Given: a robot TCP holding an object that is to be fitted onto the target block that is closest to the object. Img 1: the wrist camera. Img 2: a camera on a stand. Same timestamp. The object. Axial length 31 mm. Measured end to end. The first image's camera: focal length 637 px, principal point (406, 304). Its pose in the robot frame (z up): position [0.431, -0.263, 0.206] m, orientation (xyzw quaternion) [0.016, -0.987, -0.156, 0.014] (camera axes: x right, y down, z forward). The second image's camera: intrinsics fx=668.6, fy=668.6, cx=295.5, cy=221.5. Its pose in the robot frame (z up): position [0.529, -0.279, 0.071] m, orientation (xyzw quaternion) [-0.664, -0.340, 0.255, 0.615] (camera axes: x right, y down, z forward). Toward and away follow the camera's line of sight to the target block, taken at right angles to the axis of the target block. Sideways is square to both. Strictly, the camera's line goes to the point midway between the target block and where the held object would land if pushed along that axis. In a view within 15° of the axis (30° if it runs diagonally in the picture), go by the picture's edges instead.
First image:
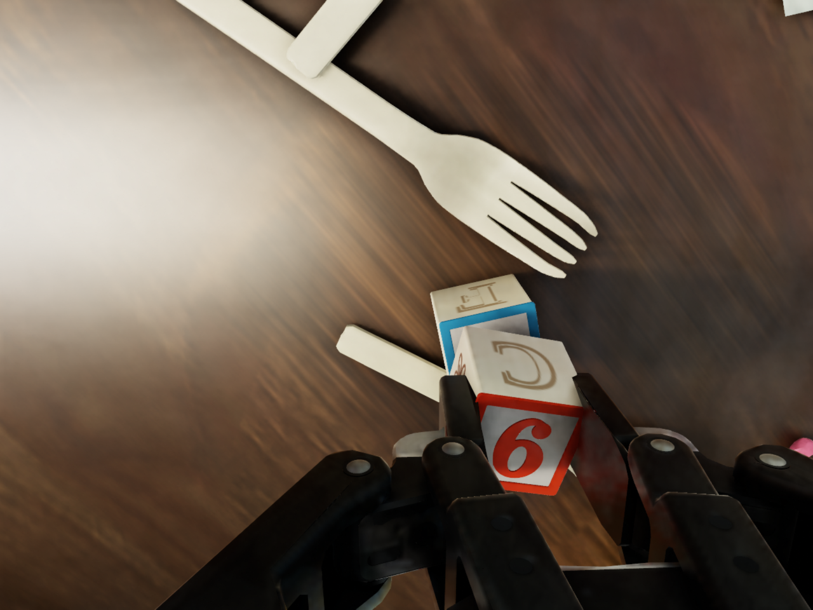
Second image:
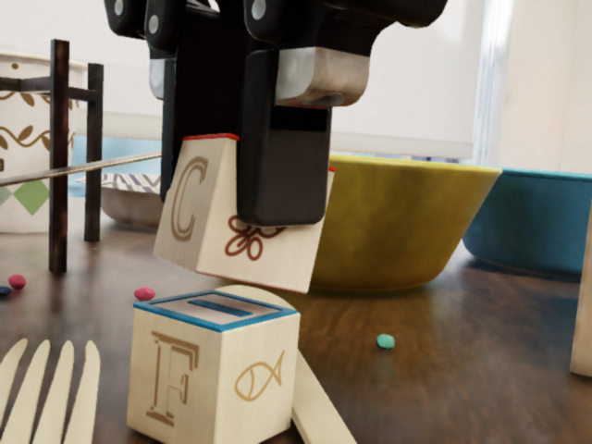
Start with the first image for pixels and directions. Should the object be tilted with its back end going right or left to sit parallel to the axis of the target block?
right
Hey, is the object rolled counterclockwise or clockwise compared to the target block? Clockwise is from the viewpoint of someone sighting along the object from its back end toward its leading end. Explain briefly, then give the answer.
Across its leading end, its midline runs from (451, 367) to (546, 382)
Matched to the target block, that would run from (450, 384) to (548, 365)
So it's rolled about 24° clockwise
Answer: clockwise
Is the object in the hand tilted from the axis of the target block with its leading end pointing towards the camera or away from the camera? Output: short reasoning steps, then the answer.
If it were straight, the object would be seen about 26° from end-on
It's seen about 37° from end-on
Its back end leans 37 - 26 = 11° away from the camera, so its leading end points towards the camera
Answer: towards
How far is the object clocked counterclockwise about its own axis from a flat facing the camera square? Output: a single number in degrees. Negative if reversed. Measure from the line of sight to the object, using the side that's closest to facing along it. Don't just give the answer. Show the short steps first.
Across its leading end, its midline runs from (451, 367) to (546, 382)
Square to the camera, that would run from (451, 386) to (548, 363)
So it's rolled about 27° clockwise
Answer: -27
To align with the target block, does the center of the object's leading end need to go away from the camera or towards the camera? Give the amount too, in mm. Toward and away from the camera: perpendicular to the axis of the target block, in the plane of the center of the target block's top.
towards, 2.6 mm
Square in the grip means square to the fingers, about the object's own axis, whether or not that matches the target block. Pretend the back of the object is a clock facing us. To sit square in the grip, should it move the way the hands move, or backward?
It should move backward, 11°.
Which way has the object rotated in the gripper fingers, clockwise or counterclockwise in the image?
Clockwise
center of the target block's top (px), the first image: (493, 356)
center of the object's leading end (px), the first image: (499, 375)
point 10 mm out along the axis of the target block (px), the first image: (499, 370)
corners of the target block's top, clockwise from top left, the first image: (435, 323), (534, 301), (549, 388), (454, 408)
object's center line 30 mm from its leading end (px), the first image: (517, 447)
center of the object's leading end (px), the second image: (227, 274)
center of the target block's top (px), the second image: (218, 306)
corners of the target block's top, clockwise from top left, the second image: (131, 302), (212, 287), (301, 309), (225, 330)
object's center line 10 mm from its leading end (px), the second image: (237, 233)
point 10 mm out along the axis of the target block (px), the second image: (220, 265)
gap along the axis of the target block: 7.6 mm
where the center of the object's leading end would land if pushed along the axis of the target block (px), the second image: (225, 304)
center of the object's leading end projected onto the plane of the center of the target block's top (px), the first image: (495, 364)
